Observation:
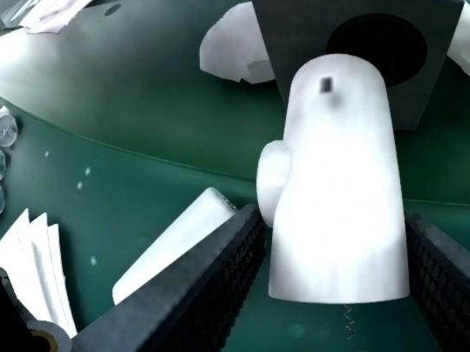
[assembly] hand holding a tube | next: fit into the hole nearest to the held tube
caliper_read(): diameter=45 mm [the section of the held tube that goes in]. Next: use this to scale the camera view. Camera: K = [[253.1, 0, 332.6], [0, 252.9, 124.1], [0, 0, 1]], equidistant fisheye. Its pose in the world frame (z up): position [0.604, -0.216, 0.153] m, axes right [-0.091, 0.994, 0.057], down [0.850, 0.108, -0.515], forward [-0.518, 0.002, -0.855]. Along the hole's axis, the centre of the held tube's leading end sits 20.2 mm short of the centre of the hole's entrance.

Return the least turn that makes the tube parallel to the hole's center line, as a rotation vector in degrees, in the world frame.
[0, 5, -5]

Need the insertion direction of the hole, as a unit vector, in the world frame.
[-1.00, 0.00, 0.00]

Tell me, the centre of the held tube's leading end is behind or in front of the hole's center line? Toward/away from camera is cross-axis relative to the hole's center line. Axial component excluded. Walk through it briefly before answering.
Leading end at (338,87), hole at (376,55)
Gap along the axis ≈ 20.2 mm
Pushed straight in, it lands at (341,58)
Its miss has a component of 5.0 px away from the viewer
Scale that way ≈ 1.36 px/mm
Offset = 5.0 / 1.36 = 3.7 mm
So: Behind

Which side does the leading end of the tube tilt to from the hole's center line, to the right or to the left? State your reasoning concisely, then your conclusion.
Leading end at (338,87)
50 mm back along its center line: (338,184)
If it were straight, that would be at (327,187)
The difference has a component of 11.9 px to the right
At about 2.62 px/mm, that's 11.9 / 2.62 = 4.5 mm
Its tail end leans asin(4.5 / 50) = 5° that way, so its leading end points to the left
So: Left

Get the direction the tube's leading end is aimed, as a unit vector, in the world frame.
[-0.99, -0.08, -0.09]

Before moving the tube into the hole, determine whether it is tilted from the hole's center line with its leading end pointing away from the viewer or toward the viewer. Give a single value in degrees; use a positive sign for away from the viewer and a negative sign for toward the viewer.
+4

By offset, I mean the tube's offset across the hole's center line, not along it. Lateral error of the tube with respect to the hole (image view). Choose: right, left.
Left
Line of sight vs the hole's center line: 43°
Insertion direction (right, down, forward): [0.09, -0.85, 0.52]
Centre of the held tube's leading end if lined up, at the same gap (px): (377,84)
